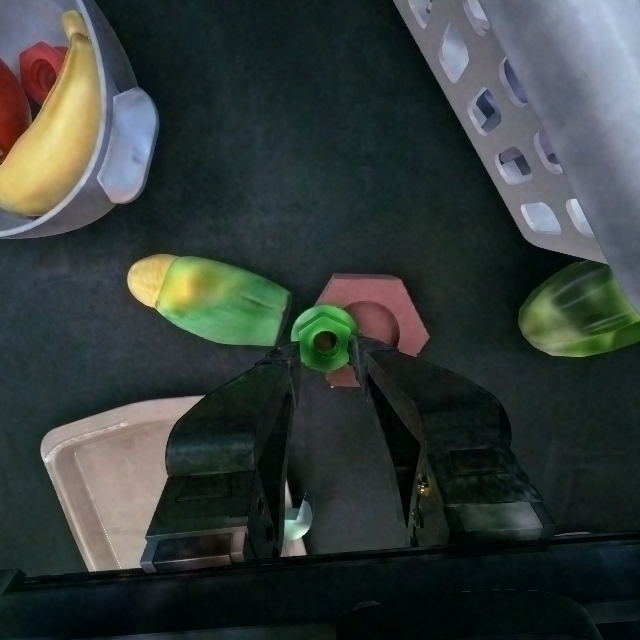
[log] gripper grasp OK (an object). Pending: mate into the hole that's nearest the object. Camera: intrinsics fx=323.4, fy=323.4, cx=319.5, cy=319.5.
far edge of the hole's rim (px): [367, 368]
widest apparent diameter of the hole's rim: 70 px
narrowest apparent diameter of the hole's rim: 67 px
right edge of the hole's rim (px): [399, 331]
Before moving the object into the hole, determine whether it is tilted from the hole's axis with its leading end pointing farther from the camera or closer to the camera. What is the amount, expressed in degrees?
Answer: farther, 2°
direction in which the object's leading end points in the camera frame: [-0.01, -0.17, 0.98]
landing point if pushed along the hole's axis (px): [324, 337]
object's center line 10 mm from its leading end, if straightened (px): [324, 344]
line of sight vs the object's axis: 13°
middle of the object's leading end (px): [324, 338]
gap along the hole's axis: 1 mm
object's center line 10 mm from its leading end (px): [325, 343]
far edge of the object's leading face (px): [329, 370]
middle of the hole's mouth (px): [364, 335]
